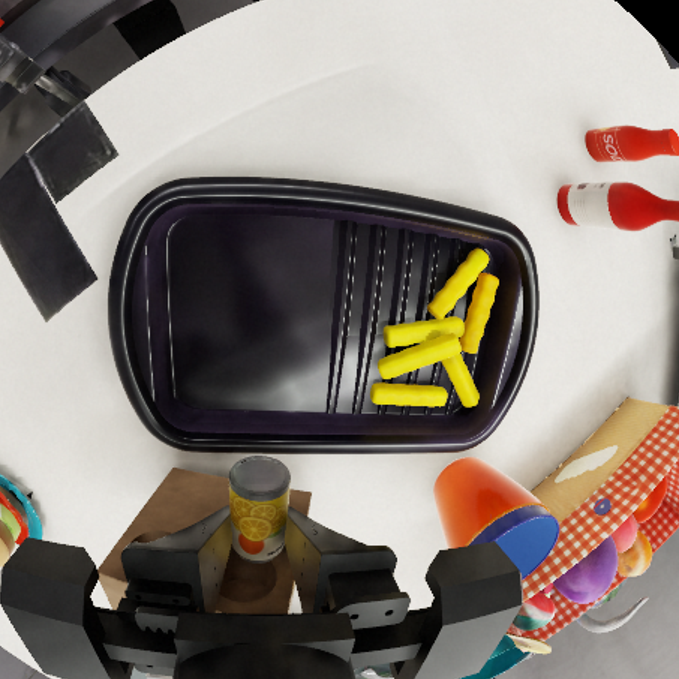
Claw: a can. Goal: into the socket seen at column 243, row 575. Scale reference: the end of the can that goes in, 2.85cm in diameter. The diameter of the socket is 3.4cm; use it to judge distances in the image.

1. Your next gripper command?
Swing the can's tail end 3° away from the camera, pivoting on its leading end. Move the can 7 mm left and 19 mm towards the camera. Then push it straight in.
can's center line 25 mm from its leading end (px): [258, 516]
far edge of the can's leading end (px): [257, 530]
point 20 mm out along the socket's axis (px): [243, 550]
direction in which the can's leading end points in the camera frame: [-0.06, 0.88, 0.47]
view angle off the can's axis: 38°
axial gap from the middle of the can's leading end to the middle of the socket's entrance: 2 mm
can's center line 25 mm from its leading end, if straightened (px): [259, 514]
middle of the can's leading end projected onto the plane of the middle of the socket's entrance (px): [257, 548]
